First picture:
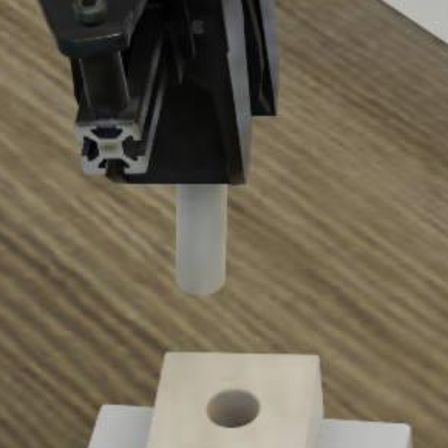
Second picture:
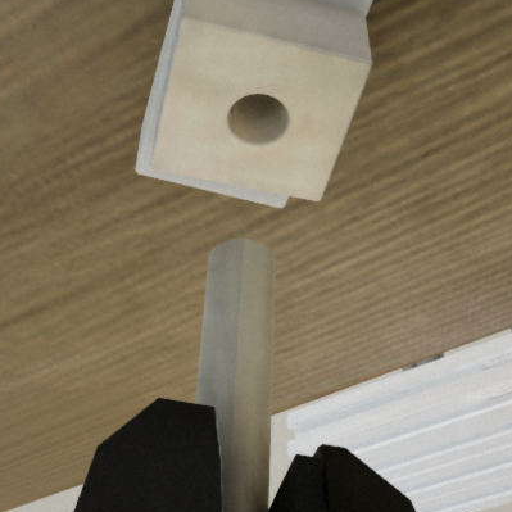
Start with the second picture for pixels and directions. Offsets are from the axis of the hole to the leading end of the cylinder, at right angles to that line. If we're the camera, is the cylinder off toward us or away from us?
toward us
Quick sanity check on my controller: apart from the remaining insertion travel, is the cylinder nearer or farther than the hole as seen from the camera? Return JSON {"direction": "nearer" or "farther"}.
{"direction": "nearer"}
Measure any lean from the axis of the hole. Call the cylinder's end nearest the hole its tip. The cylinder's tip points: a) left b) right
b
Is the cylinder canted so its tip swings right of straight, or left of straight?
Right
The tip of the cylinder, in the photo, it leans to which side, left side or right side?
right
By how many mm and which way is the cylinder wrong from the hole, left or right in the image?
1.9 mm left
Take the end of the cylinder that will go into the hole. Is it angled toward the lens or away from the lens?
Toward the lens
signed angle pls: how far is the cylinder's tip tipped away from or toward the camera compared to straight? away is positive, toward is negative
-5°
